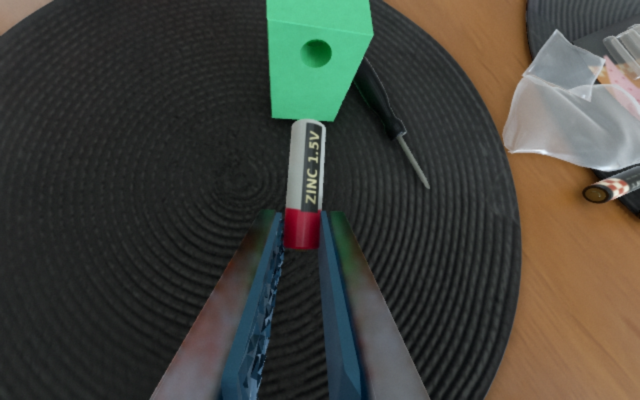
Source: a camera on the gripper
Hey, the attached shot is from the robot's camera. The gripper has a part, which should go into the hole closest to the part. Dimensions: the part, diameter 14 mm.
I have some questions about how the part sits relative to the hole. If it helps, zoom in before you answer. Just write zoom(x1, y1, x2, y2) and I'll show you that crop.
zoom(170, 0, 460, 290)
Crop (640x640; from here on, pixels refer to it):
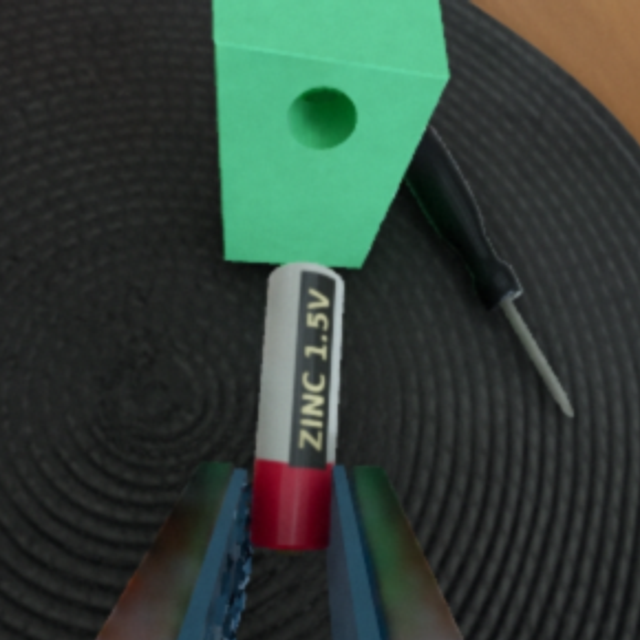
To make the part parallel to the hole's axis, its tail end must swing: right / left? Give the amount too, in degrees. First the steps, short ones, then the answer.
Leading end at (306, 278)
50 mm back along its center line: (289, 550)
If it were straight, that would be at (322, 550)
The difference has a component of 33.9 px left
At about 5.9 px/mm, that's 33.9 / 5.9 = 5.7 mm
Its tail end leans asin(5.7 / 50) = 7° that way, so its leading end points right
Final answer: 7° right
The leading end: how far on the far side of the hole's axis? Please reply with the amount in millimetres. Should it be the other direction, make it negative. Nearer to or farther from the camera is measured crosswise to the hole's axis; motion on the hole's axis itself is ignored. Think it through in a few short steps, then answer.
Leading end at (306, 278), hole at (322, 120)
Gap along the axis ≈ 37.7 mm
Pushed straight in, it lands at (296, 110)
Its miss has a component of 11.7 px to the near side
Scale that way ≈ 4.33 px/mm
Offset = 11.7 / 4.33 = 2.7 mm
Final answer: -2.7
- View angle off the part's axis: 61°
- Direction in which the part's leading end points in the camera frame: [0.05, -0.99, 0.16]
